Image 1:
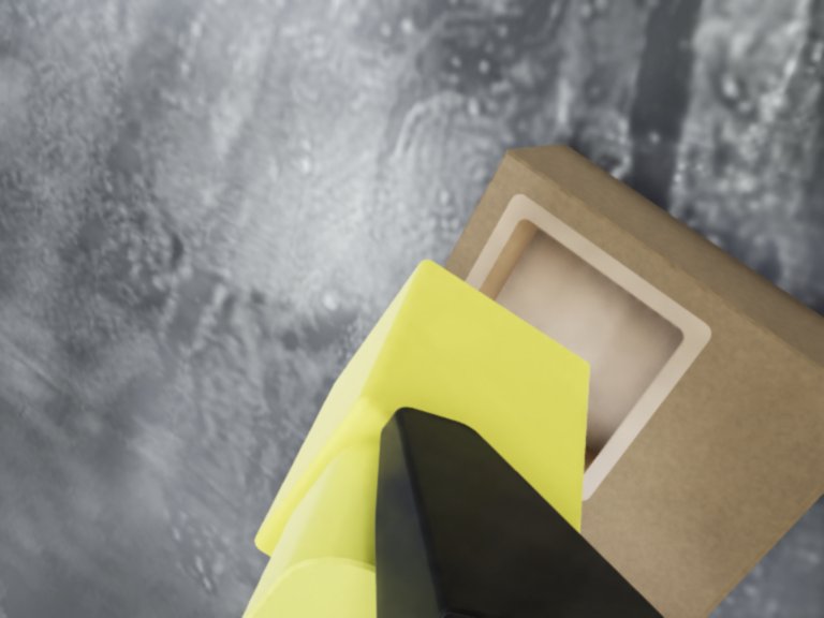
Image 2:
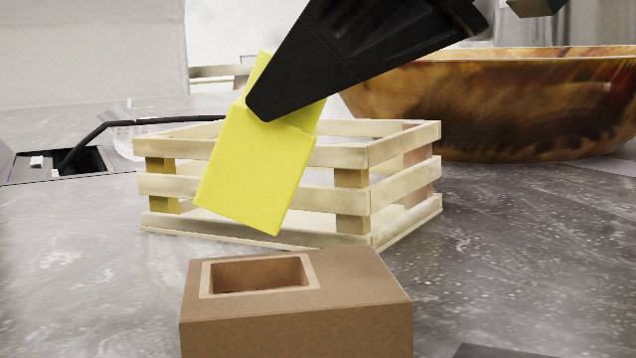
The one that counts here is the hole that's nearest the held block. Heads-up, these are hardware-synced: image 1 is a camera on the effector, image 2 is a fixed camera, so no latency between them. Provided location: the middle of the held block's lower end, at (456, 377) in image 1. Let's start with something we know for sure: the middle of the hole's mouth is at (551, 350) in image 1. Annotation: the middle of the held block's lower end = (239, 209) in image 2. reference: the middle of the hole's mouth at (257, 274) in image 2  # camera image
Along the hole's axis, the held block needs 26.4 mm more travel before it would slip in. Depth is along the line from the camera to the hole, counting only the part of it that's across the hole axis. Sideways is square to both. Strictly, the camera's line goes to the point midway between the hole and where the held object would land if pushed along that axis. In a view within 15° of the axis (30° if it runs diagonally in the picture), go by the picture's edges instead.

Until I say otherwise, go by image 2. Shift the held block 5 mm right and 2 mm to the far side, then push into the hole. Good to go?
No. Swing the held block's rear end 24.6 deg left and 3.8 deg to the far side, pivoting on its leading end. Twist it 7.4 deg counterclockwise, as seen from its rear end. Then make that move, and slide it straight in.
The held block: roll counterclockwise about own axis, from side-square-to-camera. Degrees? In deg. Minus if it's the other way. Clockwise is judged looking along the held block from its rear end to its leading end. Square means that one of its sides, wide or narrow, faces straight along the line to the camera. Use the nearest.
-0.6
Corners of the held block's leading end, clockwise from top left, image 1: (425, 255), (594, 365), (483, 484), (330, 388)
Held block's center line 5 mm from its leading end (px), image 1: (451, 394)
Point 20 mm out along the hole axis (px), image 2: (254, 223)
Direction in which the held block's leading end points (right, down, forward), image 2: [-0.38, 0.90, 0.19]
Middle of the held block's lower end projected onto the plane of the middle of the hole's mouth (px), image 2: (244, 276)
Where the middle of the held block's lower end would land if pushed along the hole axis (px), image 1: (525, 340)
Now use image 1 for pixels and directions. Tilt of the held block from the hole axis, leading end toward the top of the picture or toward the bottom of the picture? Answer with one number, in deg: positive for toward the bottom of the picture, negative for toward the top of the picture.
-23.9
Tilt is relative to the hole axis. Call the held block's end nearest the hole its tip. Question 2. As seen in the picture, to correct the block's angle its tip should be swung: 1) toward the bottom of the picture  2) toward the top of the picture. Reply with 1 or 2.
1
